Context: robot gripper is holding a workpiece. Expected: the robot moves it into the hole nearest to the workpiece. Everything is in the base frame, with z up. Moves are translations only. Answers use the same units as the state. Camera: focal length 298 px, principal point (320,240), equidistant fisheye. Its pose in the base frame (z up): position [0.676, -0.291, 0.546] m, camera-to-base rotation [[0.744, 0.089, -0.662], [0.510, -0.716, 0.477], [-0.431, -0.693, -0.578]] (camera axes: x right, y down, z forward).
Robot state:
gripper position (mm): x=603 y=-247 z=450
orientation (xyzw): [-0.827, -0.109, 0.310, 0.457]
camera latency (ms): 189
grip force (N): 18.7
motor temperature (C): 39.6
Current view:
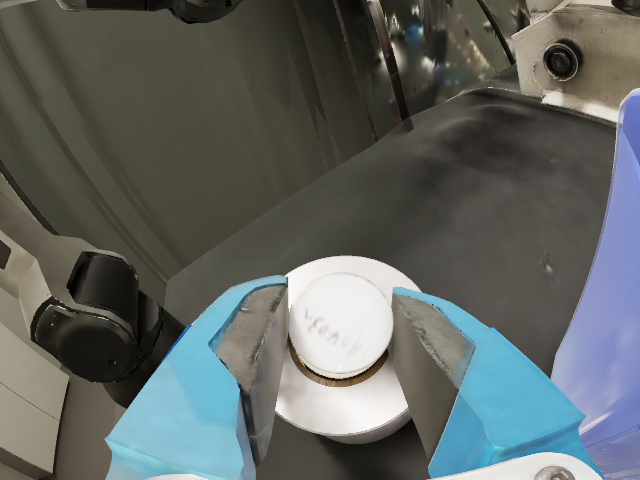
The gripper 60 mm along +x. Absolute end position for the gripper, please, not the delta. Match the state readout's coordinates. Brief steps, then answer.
Now at x=603 y=-247 z=450
Move by x=60 y=0 z=0
x: 603 + 60 = 663
y: -247 + 0 = -247
z: 450 + 0 = 450
=> x=663 y=-247 z=450
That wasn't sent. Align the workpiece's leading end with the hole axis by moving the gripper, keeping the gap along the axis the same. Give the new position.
x=603 y=-247 z=450
